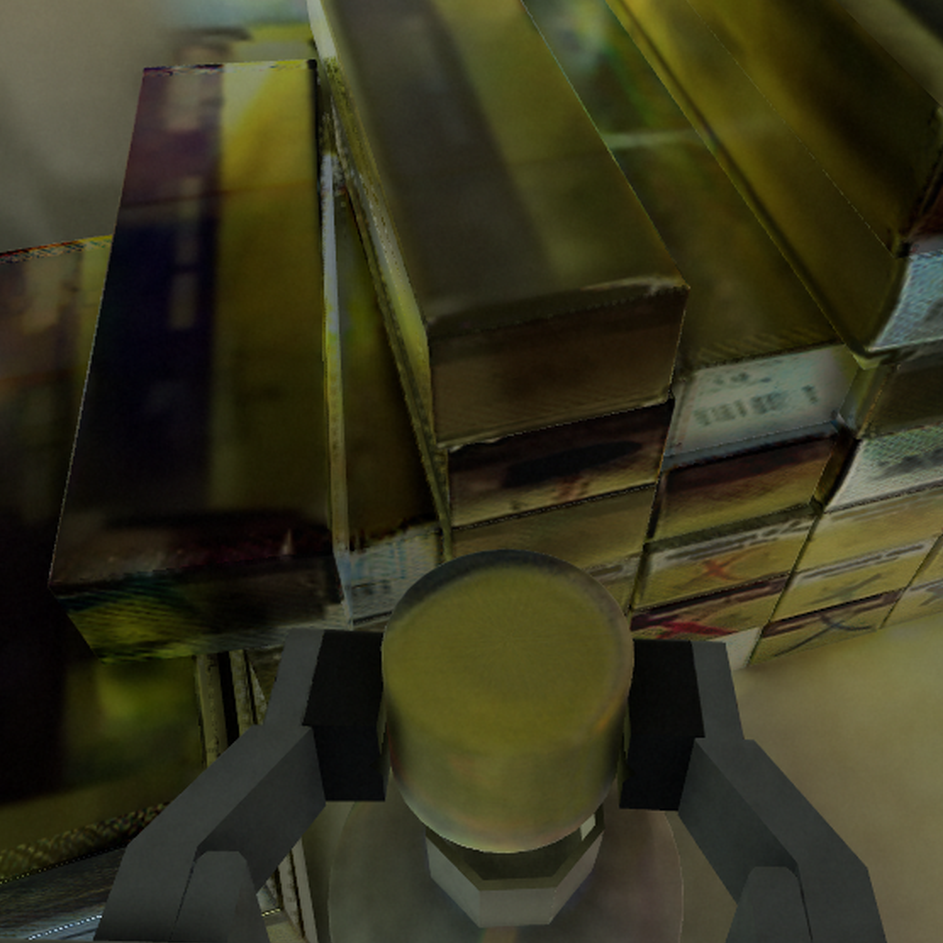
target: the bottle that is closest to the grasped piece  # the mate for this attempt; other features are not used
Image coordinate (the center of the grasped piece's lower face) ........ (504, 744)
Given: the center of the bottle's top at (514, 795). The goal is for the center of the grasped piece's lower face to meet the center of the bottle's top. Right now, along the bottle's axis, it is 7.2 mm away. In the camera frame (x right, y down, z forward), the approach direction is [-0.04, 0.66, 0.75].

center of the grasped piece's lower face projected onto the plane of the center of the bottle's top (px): (503, 762)

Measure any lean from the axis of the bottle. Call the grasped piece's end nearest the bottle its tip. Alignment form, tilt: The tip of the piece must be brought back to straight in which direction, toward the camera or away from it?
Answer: The tip must be brought back 10° away from the camera.

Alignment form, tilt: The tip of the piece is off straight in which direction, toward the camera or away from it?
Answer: The tip is off straight by 10° toward the camera.

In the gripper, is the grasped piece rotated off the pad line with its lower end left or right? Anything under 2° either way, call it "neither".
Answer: neither
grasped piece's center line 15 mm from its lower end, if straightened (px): (506, 701)
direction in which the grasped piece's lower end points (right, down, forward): [-0.04, 0.78, 0.62]

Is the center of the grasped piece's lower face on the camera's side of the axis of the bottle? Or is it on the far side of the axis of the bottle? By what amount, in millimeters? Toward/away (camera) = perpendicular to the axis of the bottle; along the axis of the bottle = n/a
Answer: 4.8 mm to the far side

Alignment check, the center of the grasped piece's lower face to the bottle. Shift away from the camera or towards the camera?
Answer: towards
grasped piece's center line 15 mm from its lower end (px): (506, 683)

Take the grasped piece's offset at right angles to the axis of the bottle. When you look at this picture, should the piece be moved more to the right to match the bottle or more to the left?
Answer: right

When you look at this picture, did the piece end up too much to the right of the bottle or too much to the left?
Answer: left
